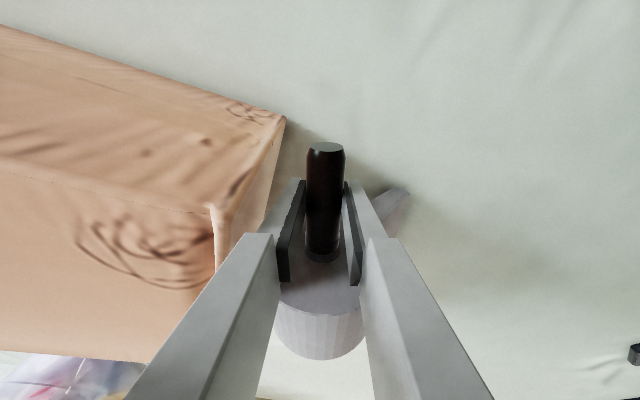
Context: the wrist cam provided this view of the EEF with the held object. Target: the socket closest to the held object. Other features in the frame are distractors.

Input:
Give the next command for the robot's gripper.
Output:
Shift the held object 3 mm further from the camera. Then push it straight in.
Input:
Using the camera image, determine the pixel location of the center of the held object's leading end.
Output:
(322, 241)
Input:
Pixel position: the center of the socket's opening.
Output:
(322, 247)
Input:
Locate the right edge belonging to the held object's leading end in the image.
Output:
(338, 242)
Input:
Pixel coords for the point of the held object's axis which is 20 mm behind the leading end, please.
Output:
(323, 208)
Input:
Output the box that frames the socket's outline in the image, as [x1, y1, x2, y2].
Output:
[303, 234, 341, 263]
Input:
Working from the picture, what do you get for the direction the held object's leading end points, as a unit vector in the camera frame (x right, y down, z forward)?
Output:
[-0.03, 0.84, 0.53]
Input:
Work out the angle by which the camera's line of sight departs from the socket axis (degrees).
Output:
42
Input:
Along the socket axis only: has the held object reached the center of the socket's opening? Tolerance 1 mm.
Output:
no
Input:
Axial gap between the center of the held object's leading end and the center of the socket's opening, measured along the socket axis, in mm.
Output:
8 mm
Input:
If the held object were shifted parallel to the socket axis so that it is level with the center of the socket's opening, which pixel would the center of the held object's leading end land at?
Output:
(321, 252)
